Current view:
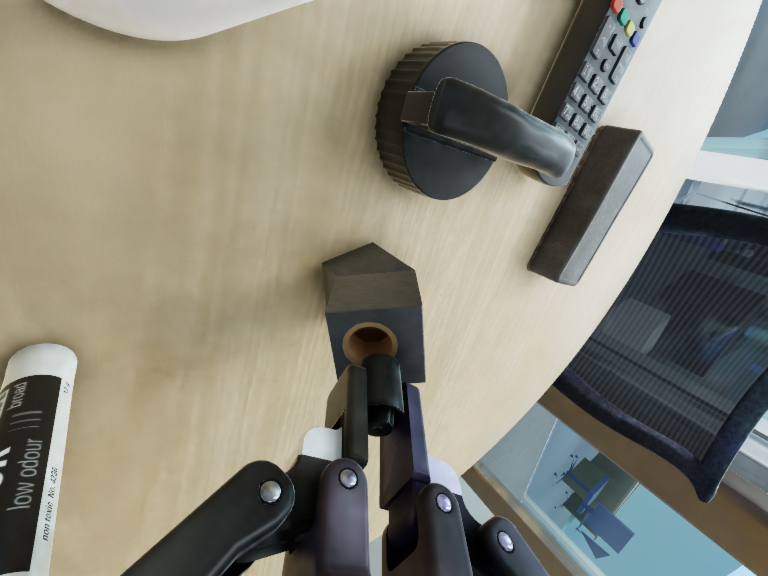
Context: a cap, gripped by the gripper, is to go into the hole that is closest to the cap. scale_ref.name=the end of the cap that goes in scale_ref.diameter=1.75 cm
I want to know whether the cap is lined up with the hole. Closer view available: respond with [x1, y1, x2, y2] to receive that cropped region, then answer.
[290, 300, 440, 450]
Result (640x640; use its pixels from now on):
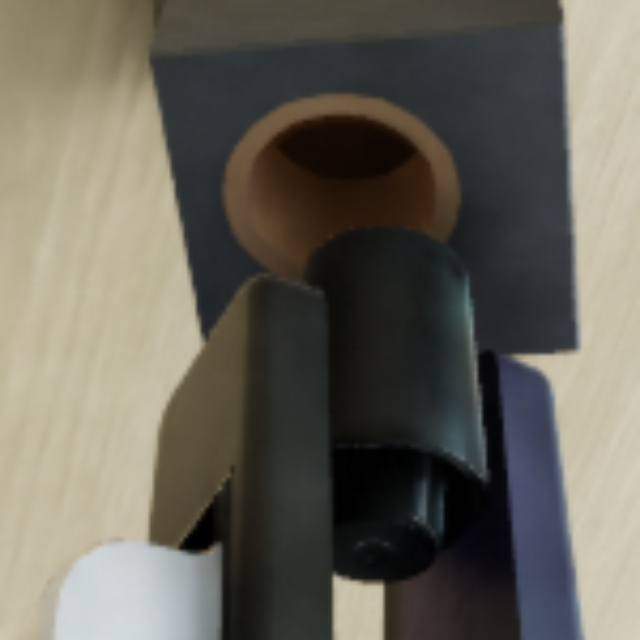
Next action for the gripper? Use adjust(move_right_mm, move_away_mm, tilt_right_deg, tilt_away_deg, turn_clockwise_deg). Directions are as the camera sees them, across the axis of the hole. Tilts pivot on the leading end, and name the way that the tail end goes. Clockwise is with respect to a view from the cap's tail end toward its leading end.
adjust(-4.4, -5.2, 0, -13, 0)
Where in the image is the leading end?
(384, 279)
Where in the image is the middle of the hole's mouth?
(341, 196)
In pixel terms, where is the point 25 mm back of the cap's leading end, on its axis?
(375, 529)
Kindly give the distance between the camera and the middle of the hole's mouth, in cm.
14.0 cm
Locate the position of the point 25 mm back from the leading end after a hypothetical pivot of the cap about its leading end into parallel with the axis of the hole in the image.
(379, 481)
